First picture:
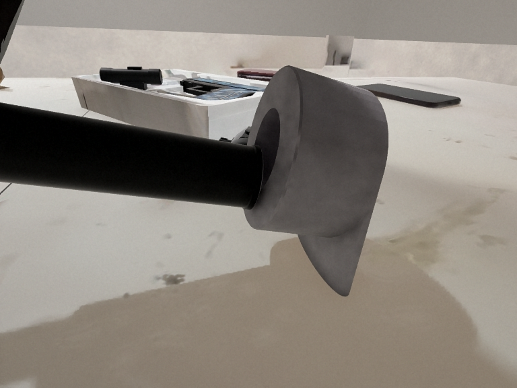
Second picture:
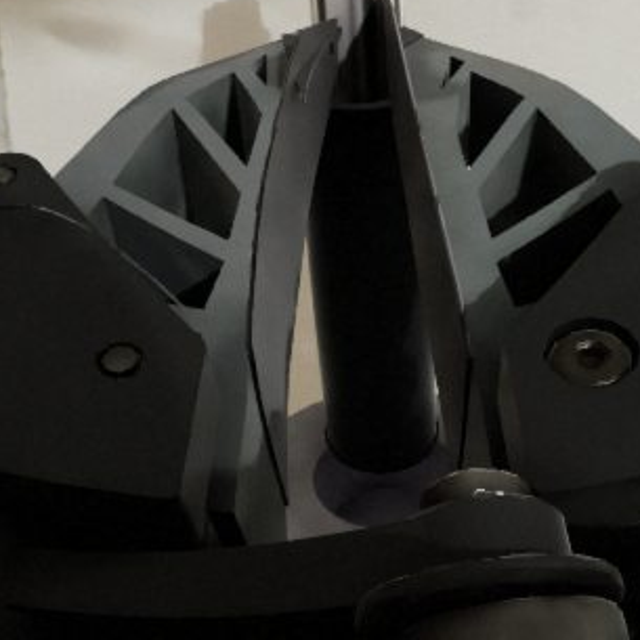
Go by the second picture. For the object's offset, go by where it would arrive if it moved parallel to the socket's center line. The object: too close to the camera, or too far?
Too far
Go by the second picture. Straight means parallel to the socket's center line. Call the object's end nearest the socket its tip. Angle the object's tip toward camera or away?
away
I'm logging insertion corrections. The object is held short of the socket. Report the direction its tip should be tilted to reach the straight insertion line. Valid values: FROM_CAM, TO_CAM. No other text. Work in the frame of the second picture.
FROM_CAM
